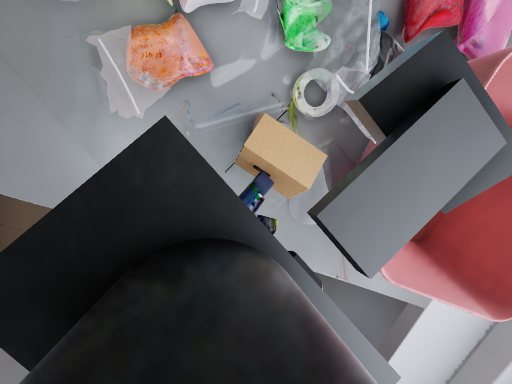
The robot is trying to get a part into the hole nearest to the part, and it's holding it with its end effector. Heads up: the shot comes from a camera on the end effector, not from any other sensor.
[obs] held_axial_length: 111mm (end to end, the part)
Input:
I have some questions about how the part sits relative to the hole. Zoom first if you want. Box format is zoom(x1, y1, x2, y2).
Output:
zoom(220, 140, 320, 240)
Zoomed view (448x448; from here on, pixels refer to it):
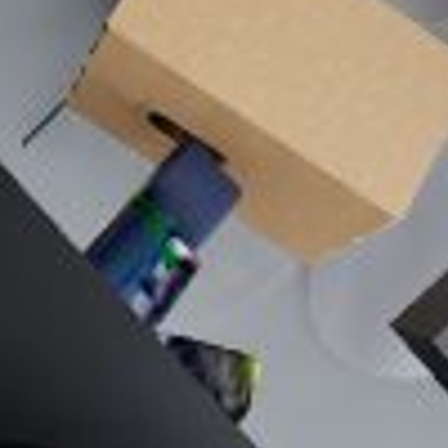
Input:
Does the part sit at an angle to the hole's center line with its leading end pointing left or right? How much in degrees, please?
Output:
Right, 9°
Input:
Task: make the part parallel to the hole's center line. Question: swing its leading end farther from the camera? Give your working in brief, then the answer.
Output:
If it were straight, the part would be seen about 68° from end-on
It's seen about 58° from end-on
Its tail end leans 68 - 58 = 10° closer to the camera, so its leading end points farther from the camera
Answer: No
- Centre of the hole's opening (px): (188, 140)
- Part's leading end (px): (214, 166)
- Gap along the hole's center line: 2.5 mm
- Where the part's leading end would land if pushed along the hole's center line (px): (221, 155)
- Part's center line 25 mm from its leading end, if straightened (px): (139, 289)
